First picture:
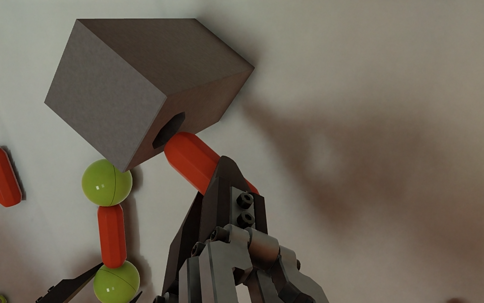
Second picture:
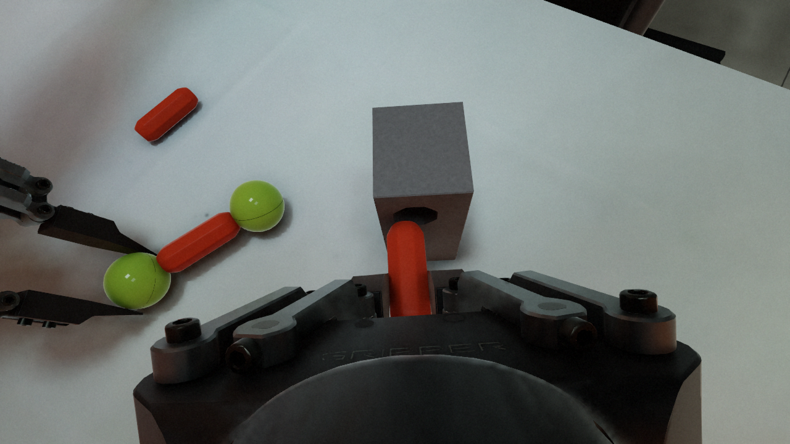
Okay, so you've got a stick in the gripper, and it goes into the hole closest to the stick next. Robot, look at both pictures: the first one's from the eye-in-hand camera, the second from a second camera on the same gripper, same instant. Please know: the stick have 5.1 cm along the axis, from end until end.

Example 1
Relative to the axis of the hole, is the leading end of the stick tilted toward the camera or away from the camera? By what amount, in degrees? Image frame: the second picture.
Away, 3.5°

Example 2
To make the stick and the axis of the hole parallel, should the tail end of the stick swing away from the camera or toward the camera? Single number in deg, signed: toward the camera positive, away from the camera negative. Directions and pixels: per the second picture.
-3.5
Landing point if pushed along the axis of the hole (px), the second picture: (404, 220)
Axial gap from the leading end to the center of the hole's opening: 3.2 mm

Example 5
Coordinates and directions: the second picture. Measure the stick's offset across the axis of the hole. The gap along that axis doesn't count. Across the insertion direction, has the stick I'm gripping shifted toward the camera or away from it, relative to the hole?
It has shifted away from the camera.

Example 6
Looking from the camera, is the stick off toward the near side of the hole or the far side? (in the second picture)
Far side
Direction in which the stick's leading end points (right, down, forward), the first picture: [-0.75, -0.64, 0.17]
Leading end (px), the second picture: (404, 226)
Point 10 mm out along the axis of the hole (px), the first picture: (185, 144)
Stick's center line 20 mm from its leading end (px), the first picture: (203, 169)

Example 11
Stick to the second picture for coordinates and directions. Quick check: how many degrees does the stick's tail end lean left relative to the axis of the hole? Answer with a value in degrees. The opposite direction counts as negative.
-1.5
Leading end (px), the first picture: (173, 141)
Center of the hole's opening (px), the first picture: (169, 130)
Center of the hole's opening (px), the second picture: (415, 216)
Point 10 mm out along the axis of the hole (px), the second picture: (416, 236)
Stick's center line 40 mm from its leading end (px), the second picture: (410, 307)
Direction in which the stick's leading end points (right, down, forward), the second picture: [-0.05, -0.89, 0.45]
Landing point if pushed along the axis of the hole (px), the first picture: (168, 137)
